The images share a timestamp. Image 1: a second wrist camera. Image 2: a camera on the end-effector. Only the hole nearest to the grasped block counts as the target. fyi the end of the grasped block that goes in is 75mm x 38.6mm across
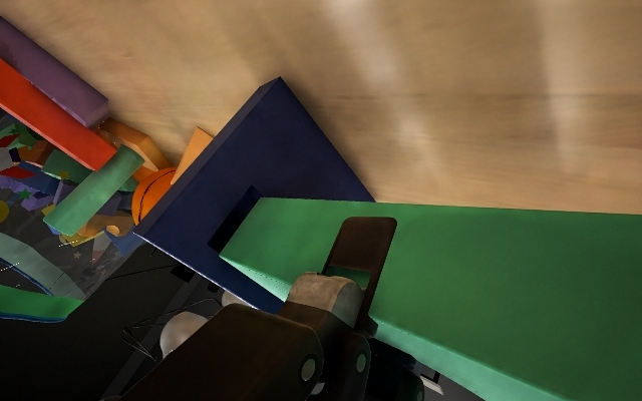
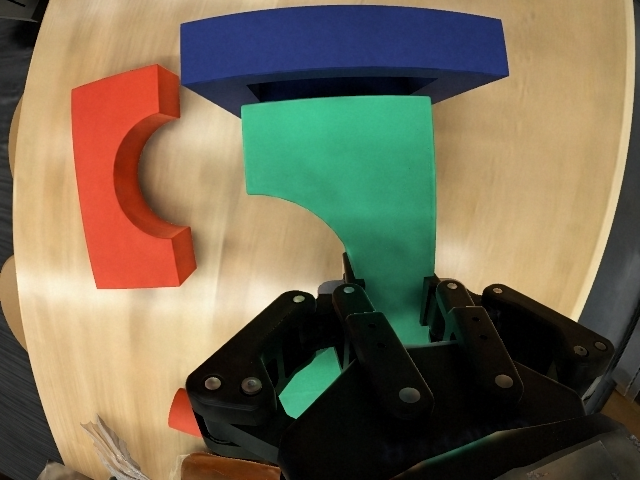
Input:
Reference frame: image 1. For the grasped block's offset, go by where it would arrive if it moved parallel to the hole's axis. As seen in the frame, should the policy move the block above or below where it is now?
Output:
Above
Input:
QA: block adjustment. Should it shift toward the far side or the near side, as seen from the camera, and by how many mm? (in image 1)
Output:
Near side, 2.3 mm
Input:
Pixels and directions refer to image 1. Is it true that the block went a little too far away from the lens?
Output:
Yes
